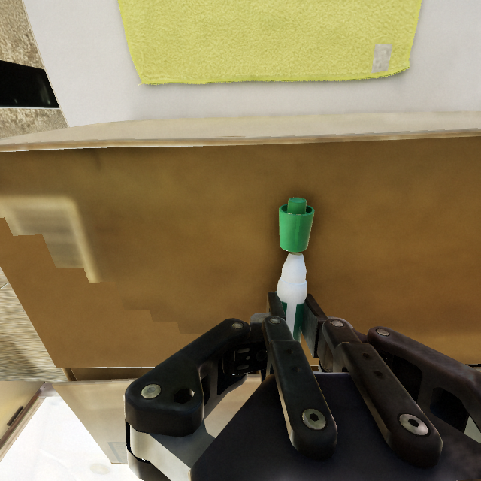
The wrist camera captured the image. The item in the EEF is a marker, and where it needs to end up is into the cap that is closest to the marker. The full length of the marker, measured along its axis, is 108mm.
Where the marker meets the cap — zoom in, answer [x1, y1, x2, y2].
[220, 200, 350, 330]
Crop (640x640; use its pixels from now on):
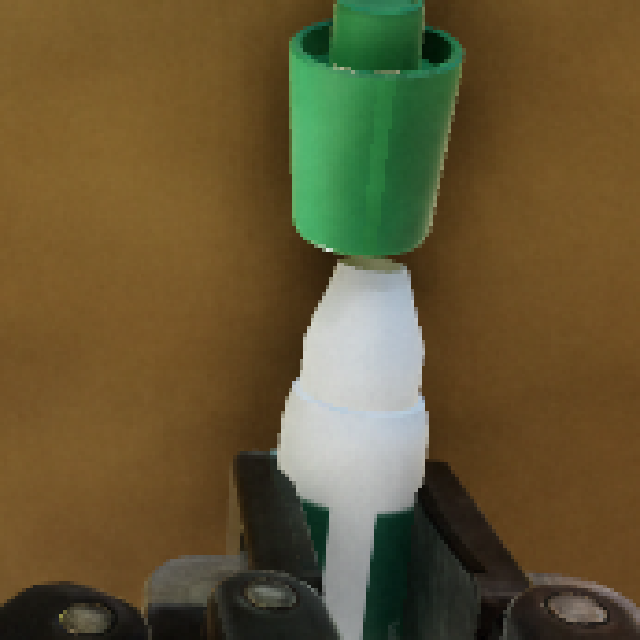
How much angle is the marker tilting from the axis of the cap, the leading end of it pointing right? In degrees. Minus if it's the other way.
1
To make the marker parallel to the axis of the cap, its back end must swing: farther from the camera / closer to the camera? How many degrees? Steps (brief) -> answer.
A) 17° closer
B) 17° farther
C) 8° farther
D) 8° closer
Leading end at [373, 264]
30 mm back along its center line: [346, 495]
If it were straight, that would be at [354, 460]
The difference has a component of 44.1 px closer to the camera
At about 4.95 px/mm, that's 44.1 / 4.95 = 8.9 mm
Its back end leans asin(8.9 / 30) = 17° that way, so its leading end points farther from the camera
Answer: B
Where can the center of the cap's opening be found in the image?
[360, 224]
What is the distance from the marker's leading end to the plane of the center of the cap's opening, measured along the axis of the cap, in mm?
5.1
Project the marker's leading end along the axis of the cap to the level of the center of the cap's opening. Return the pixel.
[376, 227]
